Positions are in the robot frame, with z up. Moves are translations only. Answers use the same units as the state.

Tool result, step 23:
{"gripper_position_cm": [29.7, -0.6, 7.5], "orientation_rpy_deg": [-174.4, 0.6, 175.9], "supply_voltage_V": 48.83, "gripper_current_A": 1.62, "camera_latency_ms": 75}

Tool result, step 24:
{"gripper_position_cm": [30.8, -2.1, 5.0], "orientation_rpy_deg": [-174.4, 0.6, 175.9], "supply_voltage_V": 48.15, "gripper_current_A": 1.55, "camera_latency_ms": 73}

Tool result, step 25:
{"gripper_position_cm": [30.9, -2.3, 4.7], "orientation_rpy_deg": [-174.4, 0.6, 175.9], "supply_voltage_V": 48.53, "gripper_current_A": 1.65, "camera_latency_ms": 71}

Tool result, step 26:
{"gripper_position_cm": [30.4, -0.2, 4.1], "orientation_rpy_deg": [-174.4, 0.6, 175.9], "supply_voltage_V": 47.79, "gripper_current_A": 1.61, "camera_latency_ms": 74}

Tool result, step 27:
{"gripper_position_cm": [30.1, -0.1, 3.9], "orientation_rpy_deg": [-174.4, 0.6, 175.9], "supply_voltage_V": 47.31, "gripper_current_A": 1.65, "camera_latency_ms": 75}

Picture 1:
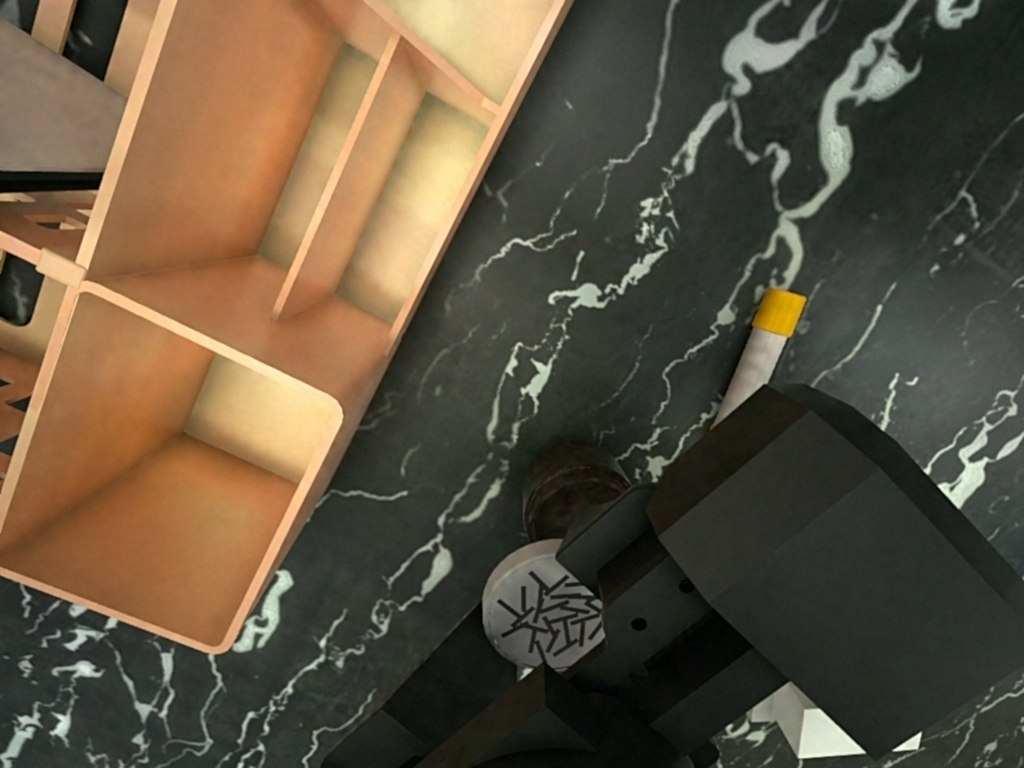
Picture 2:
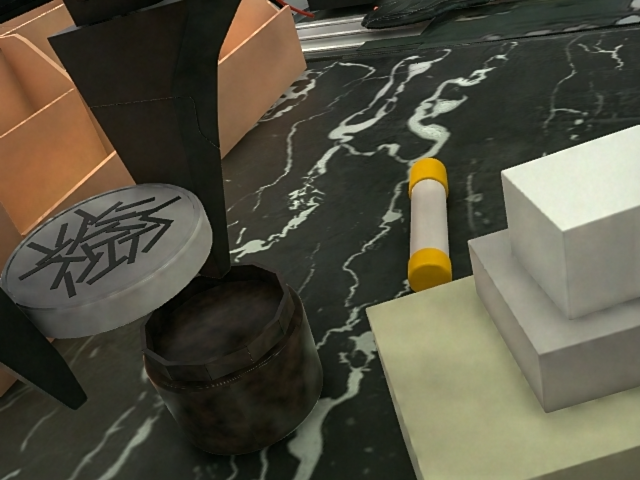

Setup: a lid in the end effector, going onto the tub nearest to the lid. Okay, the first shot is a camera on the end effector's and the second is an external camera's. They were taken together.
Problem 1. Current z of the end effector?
3.9

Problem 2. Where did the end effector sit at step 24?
[30.8, -2.1, 5.0]

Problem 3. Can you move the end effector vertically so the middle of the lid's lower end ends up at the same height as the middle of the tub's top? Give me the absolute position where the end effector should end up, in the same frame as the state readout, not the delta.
[30.1, -0.1, 1.2]
